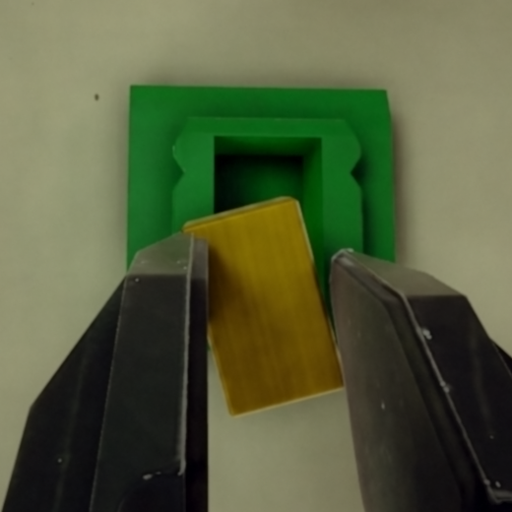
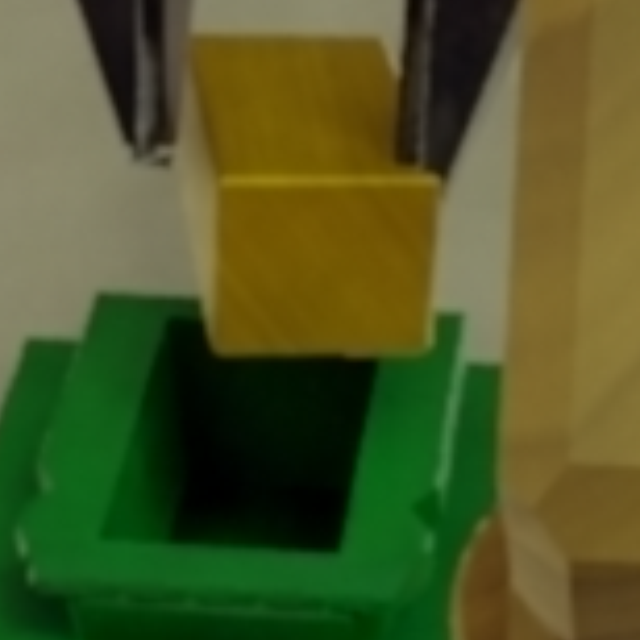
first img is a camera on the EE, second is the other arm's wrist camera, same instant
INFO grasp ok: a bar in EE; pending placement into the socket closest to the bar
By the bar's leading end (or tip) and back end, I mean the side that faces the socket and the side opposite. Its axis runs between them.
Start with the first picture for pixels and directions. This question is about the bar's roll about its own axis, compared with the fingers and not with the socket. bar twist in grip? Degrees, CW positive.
-16°
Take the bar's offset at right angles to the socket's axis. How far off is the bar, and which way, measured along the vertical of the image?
11 mm toward the bottom
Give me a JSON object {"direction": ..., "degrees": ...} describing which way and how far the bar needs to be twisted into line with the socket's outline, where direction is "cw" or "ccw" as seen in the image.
{"direction": "cw", "degrees": 15}
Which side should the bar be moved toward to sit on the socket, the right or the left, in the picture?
right
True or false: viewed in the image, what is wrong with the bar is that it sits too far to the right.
False
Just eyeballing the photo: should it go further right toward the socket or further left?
It should go further right.
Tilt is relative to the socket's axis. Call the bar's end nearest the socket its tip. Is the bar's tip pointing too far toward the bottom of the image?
No
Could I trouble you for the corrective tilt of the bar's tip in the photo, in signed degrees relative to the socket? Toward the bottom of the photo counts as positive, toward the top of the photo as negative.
+8°
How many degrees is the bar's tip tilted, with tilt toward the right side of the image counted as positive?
4°
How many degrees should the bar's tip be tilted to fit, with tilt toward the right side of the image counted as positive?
-4°
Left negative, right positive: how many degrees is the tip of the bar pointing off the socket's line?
4°
